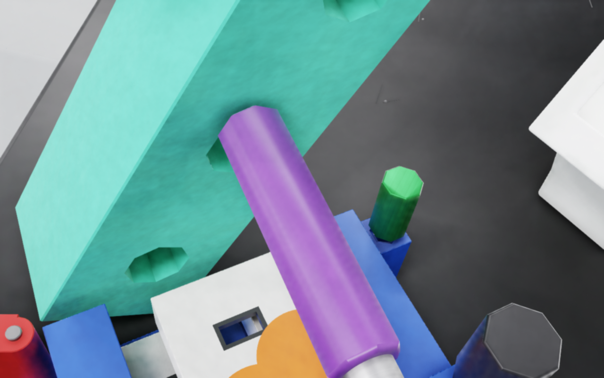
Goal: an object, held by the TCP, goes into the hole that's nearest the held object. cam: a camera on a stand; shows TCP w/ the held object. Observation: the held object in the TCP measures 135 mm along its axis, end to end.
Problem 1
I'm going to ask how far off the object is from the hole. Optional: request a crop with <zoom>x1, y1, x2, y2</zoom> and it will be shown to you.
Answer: <zoom>70, 0, 430, 360</zoom>
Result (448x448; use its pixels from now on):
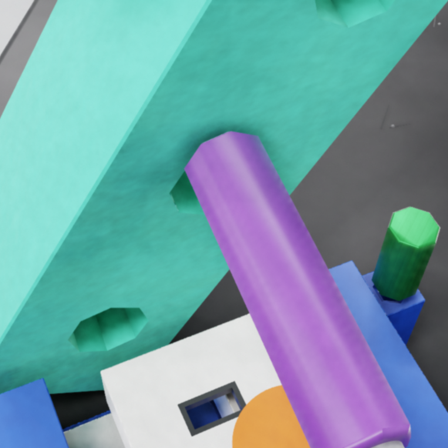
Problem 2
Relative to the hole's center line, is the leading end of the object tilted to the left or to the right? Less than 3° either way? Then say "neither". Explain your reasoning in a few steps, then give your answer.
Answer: Leading end at (222, 156)
50 mm back along its center line: (311, 339)
If it were straight, that would be at (310, 340)
The difference has a component of 1.8 px to the right
At about 5.08 px/mm, that's 1.8 / 5.08 = 0.4 mm
Its rear end leans asin(0.4 / 50) = 0° that way
Final answer: neither
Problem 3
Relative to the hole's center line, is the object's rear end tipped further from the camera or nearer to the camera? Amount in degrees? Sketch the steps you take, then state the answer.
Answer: Leading end at (222, 156)
50 mm back along its center line: (311, 339)
If it were straight, that would be at (310, 340)
The difference has a component of 0.1 px nearer to the camera
At about 2.03 px/mm, that's 0.1 / 2.03 = 0.0 mm
Its rear end leans asin(0.0 / 50) = 0° that way
Final answer: 0°
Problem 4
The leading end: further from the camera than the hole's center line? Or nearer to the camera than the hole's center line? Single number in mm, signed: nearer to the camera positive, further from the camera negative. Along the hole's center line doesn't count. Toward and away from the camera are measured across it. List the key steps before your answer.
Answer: Leading end at (222, 156), hole at (215, 185)
Gap along the axis ≈ 2.8 mm
Pushed straight in, it lands at (218, 148)
Its miss has a component of 32.3 px nearer to the camera
Scale that way ≈ 2.56 px/mm
Offset = 32.3 / 2.56 = 12.6 mm
Final answer: +12.6
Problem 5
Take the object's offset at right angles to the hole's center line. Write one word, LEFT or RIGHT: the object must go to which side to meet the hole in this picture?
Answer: LEFT
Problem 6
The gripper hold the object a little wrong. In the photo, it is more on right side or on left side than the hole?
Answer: Right side
